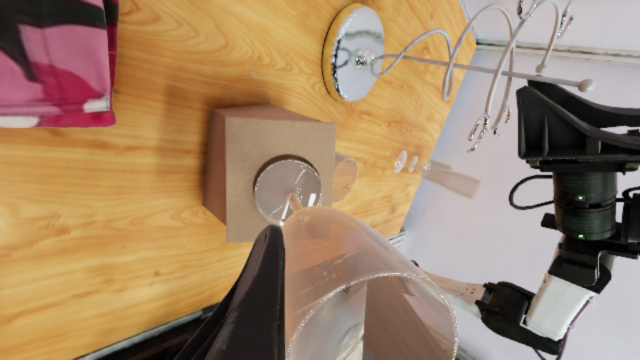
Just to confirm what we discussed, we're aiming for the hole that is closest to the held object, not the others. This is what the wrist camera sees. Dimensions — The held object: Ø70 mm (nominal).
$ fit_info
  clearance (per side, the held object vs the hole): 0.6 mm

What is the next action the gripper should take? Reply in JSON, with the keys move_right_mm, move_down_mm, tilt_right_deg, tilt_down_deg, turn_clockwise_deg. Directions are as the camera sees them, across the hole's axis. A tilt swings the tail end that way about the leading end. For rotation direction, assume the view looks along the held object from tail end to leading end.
{"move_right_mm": -1.3, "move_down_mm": -4.3, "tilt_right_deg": 0, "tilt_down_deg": 1, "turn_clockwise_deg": 0}
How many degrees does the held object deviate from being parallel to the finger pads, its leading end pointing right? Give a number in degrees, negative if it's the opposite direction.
1
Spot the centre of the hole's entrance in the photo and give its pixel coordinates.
(287, 188)
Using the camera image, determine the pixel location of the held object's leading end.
(289, 193)
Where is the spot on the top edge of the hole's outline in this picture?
(287, 154)
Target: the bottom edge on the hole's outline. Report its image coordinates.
(288, 221)
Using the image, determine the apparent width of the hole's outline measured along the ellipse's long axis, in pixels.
69 px
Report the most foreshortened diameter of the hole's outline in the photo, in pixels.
66 px
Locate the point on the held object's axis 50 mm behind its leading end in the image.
(296, 206)
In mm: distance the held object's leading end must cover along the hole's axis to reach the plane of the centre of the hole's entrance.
Can't tell exactly when looking along the axis: about 0 to 9 mm. A side view would help.
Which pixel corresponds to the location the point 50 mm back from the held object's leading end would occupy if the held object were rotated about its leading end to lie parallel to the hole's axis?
(296, 207)
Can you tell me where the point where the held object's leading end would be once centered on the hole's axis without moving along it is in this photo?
(288, 189)
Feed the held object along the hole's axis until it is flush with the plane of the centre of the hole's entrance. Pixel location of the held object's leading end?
(289, 192)
